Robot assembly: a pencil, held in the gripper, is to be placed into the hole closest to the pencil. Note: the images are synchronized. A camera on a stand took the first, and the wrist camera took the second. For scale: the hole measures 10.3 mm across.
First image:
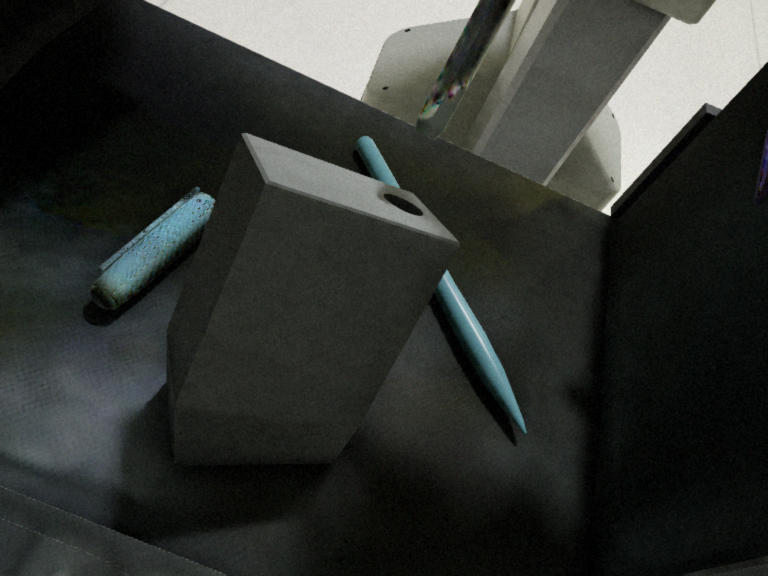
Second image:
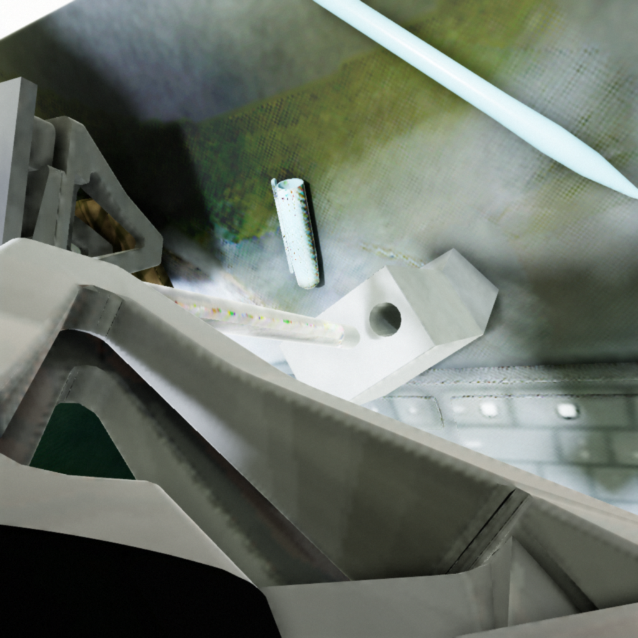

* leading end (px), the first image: (424, 135)
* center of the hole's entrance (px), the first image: (403, 204)
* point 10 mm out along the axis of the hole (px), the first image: (422, 166)
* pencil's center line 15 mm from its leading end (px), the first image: (458, 71)
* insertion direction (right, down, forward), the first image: [-0.43, 0.83, 0.36]
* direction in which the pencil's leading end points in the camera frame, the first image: [-0.47, 0.85, 0.23]
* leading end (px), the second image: (352, 338)
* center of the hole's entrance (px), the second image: (385, 319)
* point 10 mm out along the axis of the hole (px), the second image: (371, 320)
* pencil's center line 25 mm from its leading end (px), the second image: (309, 330)
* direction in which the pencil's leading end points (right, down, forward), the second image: [0.46, 0.10, 0.88]
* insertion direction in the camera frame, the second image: [0.49, -0.04, 0.87]
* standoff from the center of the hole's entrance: 16.7 mm
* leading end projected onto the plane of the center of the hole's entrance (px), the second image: (377, 334)
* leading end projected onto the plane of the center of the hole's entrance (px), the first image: (390, 203)

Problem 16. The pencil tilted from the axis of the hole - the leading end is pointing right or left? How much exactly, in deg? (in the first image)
2° left

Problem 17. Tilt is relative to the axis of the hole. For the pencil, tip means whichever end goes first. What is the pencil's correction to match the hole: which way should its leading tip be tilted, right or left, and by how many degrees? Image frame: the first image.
Right, 2 degrees

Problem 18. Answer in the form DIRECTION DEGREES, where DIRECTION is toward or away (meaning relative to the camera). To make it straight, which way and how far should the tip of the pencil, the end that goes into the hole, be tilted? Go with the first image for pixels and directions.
away 8

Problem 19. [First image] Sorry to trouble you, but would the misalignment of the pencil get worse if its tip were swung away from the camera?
No

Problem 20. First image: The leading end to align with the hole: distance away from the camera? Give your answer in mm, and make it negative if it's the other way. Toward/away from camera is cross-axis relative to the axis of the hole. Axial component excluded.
4.4

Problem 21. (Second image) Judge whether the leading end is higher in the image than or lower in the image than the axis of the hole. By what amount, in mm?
4.1 mm lower

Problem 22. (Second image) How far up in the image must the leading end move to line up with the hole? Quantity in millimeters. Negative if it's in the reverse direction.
4.1
